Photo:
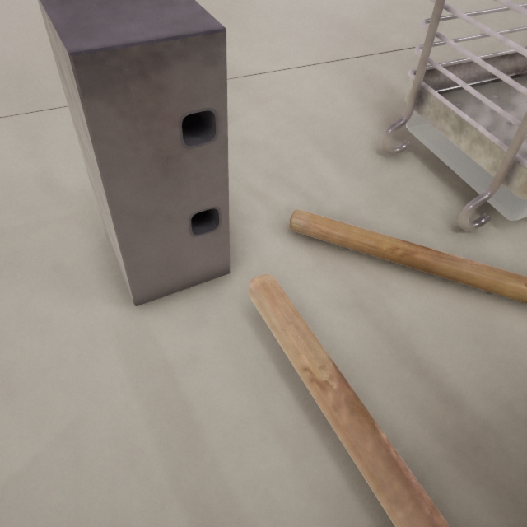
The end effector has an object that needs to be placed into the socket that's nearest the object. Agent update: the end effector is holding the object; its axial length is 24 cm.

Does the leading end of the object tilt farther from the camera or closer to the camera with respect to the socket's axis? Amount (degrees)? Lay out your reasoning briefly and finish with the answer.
Leading end at (258, 282)
50 mm back along its center line: (371, 451)
If it were straight, that would be at (369, 451)
The difference has a component of 0.8 px farther from the camera
At about 1.03 px/mm, that's 0.8 / 1.03 = 0.8 mm
Its back end leans asin(0.8 / 50) = 1° that way, so its leading end points closer to the camera
Final answer: 1° closer
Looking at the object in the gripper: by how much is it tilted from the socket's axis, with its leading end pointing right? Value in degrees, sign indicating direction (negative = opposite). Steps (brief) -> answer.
Leading end at (258, 282)
50 mm back along its center line: (371, 451)
If it were straight, that would be at (369, 451)
The difference has a component of 2.0 px right
At about 4.89 px/mm, that's 2.0 / 4.89 = 0.4 mm
Its back end leans asin(0.4 / 50) = 0° that way
Final answer: 0
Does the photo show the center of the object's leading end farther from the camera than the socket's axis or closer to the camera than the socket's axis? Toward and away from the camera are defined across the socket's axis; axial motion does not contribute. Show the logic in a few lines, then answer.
Leading end at (258, 282), socket at (205, 222)
Gap along the axis ≈ 32.0 mm
Pushed straight in, it lands at (211, 209)
Its miss has a component of 7.4 px closer to the camera
Scale that way ≈ 2.28 px/mm
Offset = 7.4 / 2.28 = 3.2 mm
Final answer: closer
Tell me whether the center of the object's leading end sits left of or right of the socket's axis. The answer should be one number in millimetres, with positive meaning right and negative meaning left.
+3.5
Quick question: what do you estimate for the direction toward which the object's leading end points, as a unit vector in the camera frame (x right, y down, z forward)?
[-0.47, -0.67, 0.57]
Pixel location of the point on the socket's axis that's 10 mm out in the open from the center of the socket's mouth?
(218, 242)
